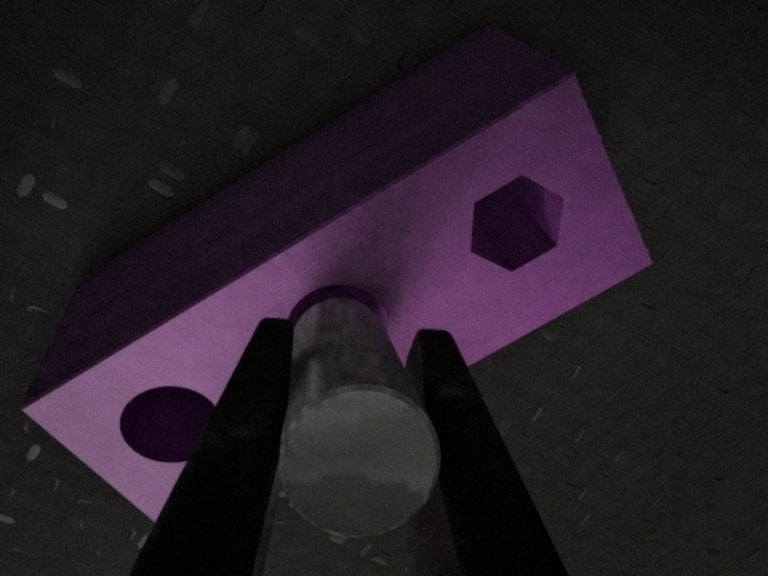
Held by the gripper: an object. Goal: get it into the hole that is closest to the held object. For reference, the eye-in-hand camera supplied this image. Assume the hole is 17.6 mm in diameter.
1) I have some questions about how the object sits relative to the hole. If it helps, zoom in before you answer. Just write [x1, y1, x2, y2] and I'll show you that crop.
[90, 166, 500, 576]
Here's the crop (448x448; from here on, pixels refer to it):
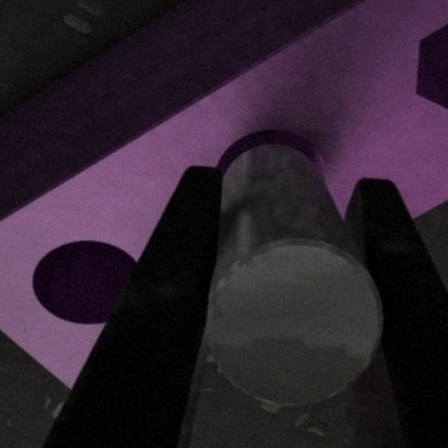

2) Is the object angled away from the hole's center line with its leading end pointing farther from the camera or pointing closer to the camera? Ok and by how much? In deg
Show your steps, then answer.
If it were straight, the object would be seen about 34° from end-on
It's seen about 14° from end-on
Its back end leans 34 - 14 = 20° closer to the camera, so its leading end points farther from the camera
Answer: 20° farther

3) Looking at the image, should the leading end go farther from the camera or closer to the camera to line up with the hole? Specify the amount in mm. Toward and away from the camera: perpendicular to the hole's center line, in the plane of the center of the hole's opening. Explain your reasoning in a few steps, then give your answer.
Leading end at (272, 195), hole at (270, 178)
Gap along the axis ≈ 4.6 mm
Pushed straight in, it lands at (269, 179)
Its miss has a component of 0.6 px farther from the camera
Scale that way ≈ 5.32 px/mm
Offset = 0.6 / 5.32 = 0.1 mm
Answer: 0.1 mm closer

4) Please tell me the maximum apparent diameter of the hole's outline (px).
111

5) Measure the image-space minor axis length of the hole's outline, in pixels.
93

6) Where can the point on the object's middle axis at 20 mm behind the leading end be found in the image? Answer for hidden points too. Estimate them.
(279, 232)

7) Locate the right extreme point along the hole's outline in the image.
(325, 168)

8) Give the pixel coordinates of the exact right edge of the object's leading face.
(323, 185)

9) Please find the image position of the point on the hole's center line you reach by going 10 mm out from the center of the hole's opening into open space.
(276, 214)

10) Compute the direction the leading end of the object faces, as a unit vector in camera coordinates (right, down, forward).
[-0.11, -0.16, 0.98]

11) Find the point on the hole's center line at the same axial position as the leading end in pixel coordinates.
(273, 194)
